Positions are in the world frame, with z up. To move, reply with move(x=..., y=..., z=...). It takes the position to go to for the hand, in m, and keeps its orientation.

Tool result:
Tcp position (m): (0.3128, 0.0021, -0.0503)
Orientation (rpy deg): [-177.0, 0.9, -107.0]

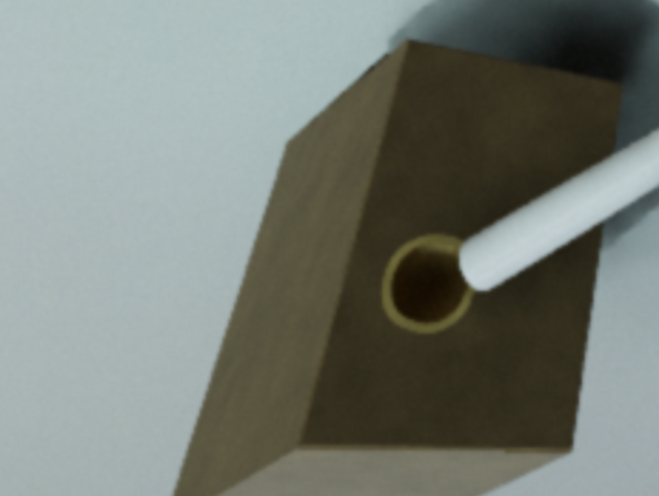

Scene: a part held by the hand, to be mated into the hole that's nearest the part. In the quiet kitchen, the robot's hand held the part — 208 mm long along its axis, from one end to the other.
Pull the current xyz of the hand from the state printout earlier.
(0.3128, 0.0021, -0.0503)
